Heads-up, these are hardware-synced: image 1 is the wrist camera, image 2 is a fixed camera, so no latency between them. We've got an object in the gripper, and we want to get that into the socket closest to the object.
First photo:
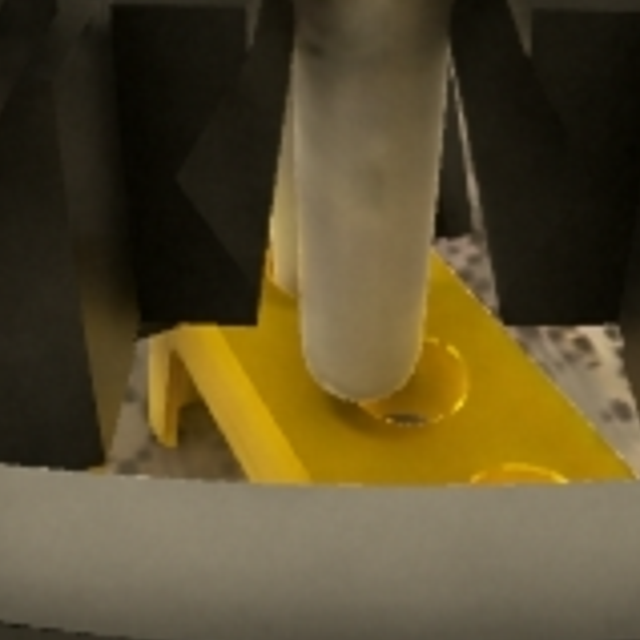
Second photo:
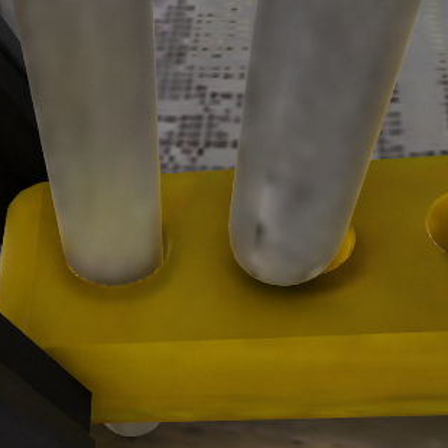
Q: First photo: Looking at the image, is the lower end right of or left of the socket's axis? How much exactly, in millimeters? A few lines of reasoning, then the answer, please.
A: Lower end at (360, 370), socket at (409, 377)
Gap along the axis ≈ 1.3 mm
Pushed straight in, it lands at (360, 376)
Its miss has a component of 48.5 px left
Scale that way ≈ 7.34 px/mm
Offset = 48.5 / 7.34 = 6.6 mm
So: Left, 6.6 mm
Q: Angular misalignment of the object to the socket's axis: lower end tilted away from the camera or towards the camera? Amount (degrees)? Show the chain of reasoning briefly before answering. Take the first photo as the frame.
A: If it were straight, the object would be seen about 42° from end-on
It's seen about 39° from end-on
Its back end leans 42 - 39 = 3° towards the camera, so its lower end points away from the camera
So: Away, 3 deg
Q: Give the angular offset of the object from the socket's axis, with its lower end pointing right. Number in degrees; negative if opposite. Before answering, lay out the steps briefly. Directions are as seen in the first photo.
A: Lower end at (360, 370)
50 mm back along its center line: (370, 67)
If it were straight, that would be at (366, 54)
The difference has a component of 5.5 px right
At about 9.33 px/mm, that's 5.5 / 9.33 = 0.6 mm
Its back end leans asin(0.6 / 50) = 1° that way, so its lower end points left
So: -1
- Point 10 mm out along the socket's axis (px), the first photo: (412, 326)
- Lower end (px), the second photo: (279, 258)
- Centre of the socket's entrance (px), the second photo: (296, 236)
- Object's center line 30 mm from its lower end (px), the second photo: (322, 64)
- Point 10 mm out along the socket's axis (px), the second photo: (305, 182)
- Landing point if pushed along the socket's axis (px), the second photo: (278, 264)
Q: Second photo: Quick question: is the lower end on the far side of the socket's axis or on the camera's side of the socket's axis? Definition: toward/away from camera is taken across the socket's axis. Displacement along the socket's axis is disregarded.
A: Camera's side
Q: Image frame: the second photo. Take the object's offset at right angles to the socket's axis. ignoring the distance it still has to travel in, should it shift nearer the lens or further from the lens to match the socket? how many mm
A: further from the lens, 6.3 mm
